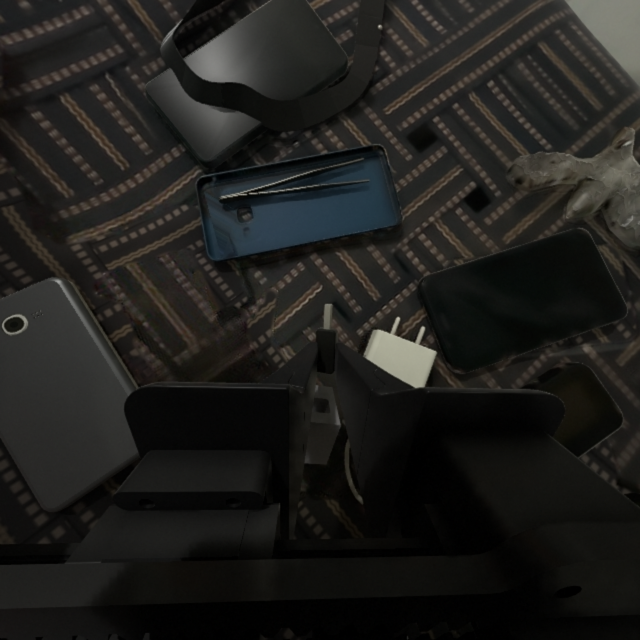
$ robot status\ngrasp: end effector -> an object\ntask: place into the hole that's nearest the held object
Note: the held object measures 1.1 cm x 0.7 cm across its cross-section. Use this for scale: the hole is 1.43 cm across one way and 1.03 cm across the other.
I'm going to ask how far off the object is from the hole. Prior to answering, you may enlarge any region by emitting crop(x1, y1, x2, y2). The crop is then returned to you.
crop(260, 280, 410, 430)
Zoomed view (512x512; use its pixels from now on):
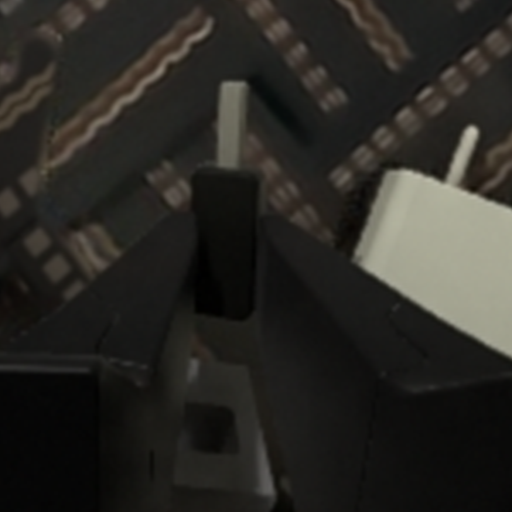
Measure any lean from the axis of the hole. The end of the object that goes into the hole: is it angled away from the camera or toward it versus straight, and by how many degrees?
Toward the camera, 11°
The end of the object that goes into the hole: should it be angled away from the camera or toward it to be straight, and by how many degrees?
Away from the camera, 11°
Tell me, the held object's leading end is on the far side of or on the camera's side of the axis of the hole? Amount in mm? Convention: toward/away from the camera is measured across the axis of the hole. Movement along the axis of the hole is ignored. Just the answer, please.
Far side, 8 mm
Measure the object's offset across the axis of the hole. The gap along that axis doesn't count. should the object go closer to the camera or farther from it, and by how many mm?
closer to the camera, 8 mm
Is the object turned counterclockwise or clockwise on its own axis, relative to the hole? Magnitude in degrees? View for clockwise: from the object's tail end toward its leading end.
Clockwise, 25 degrees
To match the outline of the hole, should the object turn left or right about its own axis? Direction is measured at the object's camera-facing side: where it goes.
Right
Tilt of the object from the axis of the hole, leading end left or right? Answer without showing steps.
Right
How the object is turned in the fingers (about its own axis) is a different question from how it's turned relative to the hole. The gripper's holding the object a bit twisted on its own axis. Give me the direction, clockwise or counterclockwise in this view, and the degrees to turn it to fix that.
Counterclockwise, 21°
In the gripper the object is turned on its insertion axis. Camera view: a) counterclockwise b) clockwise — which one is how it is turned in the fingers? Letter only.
b
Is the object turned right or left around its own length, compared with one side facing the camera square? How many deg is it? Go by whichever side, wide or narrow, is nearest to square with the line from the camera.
Left, 16 degrees
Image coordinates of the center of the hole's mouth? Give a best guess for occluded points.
(194, 425)
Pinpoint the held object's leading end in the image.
(222, 311)
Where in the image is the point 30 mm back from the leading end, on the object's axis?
(231, 128)
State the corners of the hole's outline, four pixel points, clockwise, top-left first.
(149, 396), (233, 406), (241, 456), (151, 446)
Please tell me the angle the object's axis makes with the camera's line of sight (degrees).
67 degrees
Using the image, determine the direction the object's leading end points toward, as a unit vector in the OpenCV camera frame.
[-0.04, 0.99, 0.15]
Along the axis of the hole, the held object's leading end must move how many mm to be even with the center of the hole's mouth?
17 mm
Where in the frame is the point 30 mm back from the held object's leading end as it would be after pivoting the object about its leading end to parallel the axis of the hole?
(271, 144)
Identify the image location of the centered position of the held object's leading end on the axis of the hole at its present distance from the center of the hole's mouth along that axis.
(219, 341)
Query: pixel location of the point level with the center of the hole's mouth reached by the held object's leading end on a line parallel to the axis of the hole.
(198, 391)
